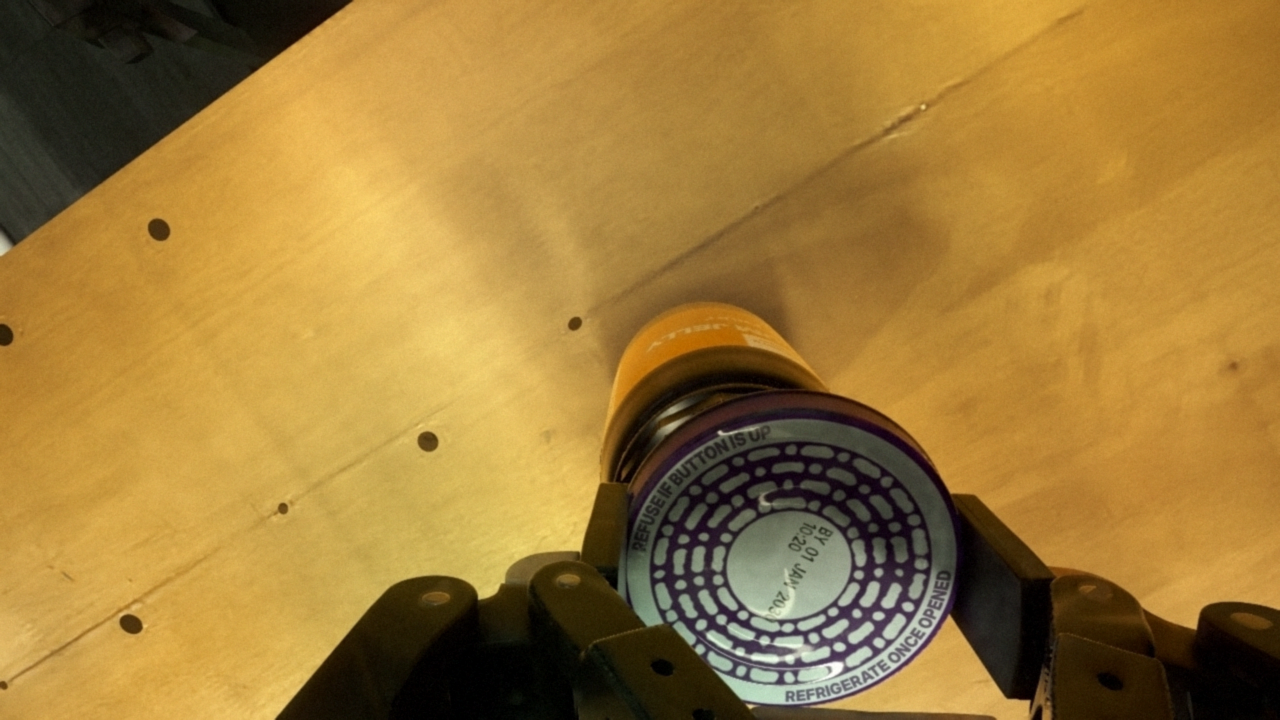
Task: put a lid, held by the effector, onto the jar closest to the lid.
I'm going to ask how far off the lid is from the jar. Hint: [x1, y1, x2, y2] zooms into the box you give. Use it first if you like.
[480, 120, 1080, 720]
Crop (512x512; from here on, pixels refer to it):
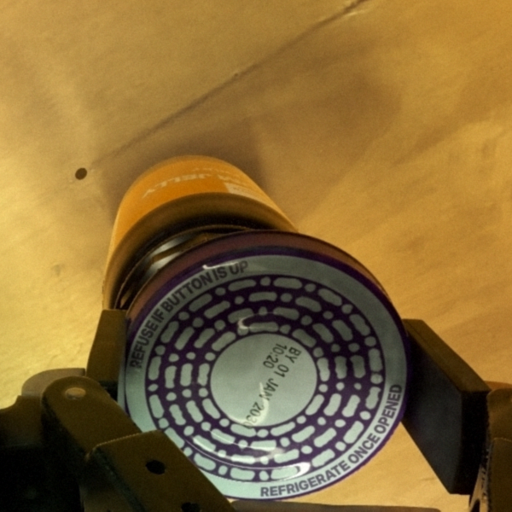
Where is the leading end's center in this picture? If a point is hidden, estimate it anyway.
(258, 361)
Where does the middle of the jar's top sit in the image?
(224, 344)
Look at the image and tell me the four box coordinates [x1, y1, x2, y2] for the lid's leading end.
[118, 229, 402, 477]
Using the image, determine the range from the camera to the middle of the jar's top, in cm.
17.8 cm
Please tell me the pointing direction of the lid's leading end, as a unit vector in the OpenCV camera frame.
[0.03, -0.30, 0.95]
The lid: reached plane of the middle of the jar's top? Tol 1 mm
No
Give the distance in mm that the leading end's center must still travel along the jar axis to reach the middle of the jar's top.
21.6 mm
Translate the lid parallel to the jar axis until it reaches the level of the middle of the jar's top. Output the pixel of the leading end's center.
(244, 325)
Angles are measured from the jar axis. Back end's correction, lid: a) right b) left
a
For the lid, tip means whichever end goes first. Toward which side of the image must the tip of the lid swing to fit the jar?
Left
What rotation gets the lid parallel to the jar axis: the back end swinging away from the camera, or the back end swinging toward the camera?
Toward
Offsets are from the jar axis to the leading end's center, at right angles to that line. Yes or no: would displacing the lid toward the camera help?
No
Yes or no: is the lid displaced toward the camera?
Yes
